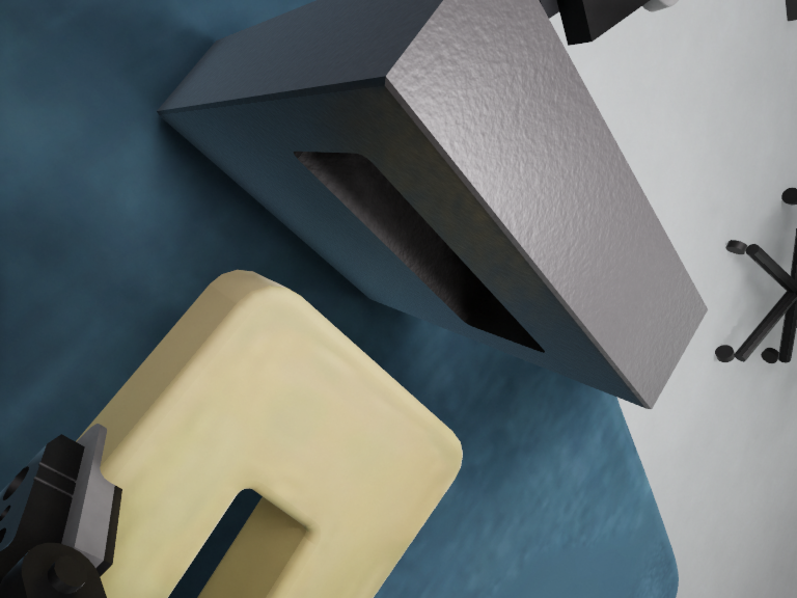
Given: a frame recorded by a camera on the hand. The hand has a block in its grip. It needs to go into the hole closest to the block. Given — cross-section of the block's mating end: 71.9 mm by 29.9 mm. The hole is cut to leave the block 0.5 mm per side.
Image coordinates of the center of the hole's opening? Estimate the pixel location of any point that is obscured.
(427, 259)
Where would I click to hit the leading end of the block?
(360, 356)
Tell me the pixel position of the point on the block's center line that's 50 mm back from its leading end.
(221, 528)
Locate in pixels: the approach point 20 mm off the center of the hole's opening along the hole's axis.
(379, 329)
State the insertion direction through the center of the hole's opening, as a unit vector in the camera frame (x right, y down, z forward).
[0.56, -0.81, 0.19]
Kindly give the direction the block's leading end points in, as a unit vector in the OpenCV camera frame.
[0.61, -0.76, 0.20]
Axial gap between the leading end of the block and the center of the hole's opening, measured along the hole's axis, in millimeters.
26.7 mm
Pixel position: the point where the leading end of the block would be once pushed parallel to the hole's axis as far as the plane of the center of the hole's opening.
(420, 268)
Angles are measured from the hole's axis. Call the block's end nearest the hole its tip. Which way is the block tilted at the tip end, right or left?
Right
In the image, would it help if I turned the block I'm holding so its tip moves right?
No
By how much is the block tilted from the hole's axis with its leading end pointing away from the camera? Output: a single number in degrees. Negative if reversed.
+1
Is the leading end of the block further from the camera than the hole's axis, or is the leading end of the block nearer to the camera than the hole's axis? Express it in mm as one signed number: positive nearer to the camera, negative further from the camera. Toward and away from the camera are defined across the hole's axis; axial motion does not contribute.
-10.4
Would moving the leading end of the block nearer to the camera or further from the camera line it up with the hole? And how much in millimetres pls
nearer, 10.4 mm
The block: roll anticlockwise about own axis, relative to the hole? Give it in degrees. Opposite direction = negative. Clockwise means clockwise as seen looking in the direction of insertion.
+7
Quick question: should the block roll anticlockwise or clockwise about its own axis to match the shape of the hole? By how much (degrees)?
clockwise, 7°
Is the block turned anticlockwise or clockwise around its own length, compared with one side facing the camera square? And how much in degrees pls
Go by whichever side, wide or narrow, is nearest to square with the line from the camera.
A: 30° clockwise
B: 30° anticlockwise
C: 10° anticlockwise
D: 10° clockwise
A
